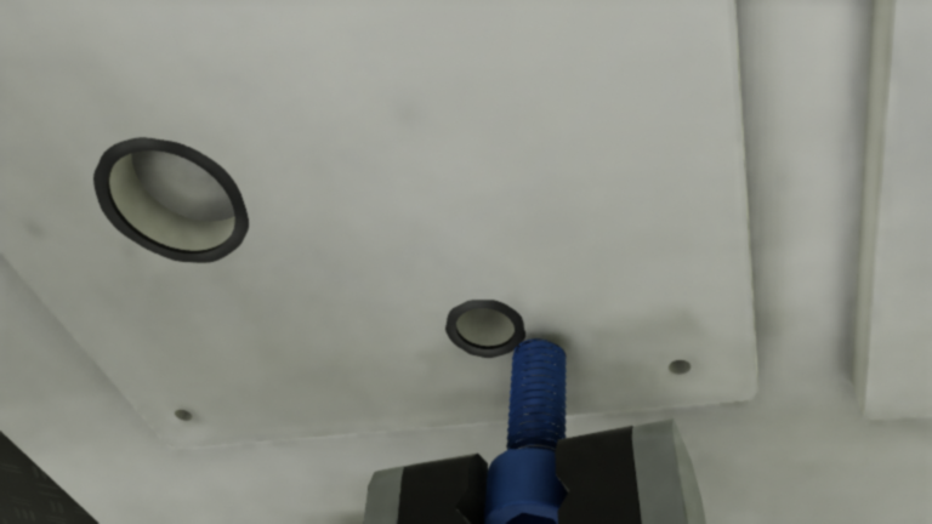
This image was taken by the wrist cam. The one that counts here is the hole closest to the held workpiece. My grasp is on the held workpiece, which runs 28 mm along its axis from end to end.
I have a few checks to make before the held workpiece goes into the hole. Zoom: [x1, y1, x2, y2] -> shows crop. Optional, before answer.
[390, 230, 670, 510]
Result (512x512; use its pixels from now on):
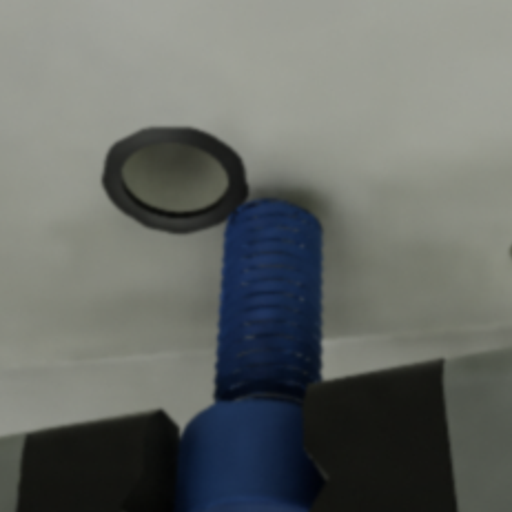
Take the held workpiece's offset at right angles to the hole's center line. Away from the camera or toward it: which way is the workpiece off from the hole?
away
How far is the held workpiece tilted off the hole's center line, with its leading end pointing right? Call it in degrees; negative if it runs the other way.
-1
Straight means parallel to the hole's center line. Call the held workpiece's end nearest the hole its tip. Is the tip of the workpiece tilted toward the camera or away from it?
toward
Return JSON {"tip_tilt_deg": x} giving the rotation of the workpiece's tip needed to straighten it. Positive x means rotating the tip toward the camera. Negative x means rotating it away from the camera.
{"tip_tilt_deg": -4}
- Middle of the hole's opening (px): (174, 181)
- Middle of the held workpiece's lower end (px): (273, 226)
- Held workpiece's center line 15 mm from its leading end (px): (268, 382)
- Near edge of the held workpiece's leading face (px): (277, 195)
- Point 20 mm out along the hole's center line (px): (149, 378)
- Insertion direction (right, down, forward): [0.11, -0.66, 0.75]
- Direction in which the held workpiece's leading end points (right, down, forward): [0.10, -0.70, 0.70]
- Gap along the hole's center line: 2 mm
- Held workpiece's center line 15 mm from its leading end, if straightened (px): (265, 375)
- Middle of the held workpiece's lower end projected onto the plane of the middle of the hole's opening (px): (274, 205)
